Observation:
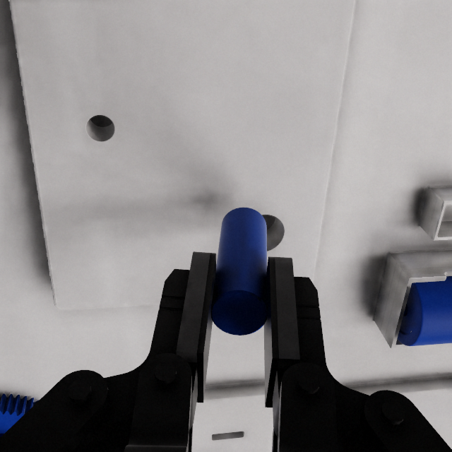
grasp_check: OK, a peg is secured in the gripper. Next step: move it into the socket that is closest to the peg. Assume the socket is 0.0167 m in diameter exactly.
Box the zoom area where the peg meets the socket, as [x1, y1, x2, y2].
[170, 90, 390, 310]
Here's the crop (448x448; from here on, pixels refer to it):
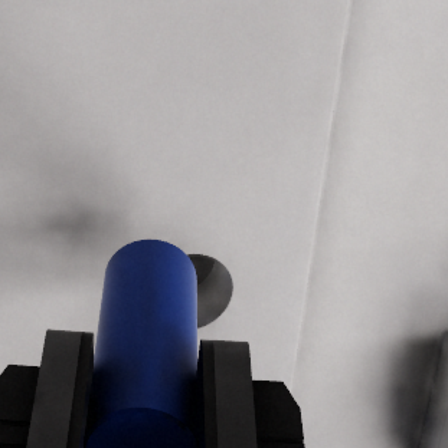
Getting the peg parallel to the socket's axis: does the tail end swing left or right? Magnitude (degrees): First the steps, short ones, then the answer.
Leading end at (150, 278)
30 mm back along its center line: (144, 376)
If it were straight, that would be at (186, 377)
The difference has a component of 38.7 px left
At about 6.6 px/mm, that's 38.7 / 6.6 = 5.9 mm
Its tail end leans asin(5.9 / 30) = 11° that way, so its leading end points right
Answer: Right, 11°
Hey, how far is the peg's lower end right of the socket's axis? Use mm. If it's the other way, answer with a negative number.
-5.6
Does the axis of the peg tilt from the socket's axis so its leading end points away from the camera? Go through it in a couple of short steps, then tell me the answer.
Leading end at (150, 278)
30 mm back along its center line: (144, 376)
If it were straight, that would be at (186, 377)
The difference has a component of 12.7 px towards the camera
At about 5.27 px/mm, that's 12.7 / 5.27 = 2.4 mm
Its tail end leans asin(2.4 / 30) = 5° that way, so its leading end points away from the camera
Answer: Yes
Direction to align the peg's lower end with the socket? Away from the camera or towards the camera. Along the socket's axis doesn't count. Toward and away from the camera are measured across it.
Away
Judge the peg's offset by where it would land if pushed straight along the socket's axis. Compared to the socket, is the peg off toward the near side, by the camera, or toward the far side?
Toward the near side, 13.8 mm.
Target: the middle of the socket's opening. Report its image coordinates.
(189, 293)
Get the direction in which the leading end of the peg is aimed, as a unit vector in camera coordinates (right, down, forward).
[0.06, -0.50, 0.87]
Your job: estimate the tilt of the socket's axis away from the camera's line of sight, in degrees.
34°
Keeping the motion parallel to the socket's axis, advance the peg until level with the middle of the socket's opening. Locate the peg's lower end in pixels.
(138, 246)
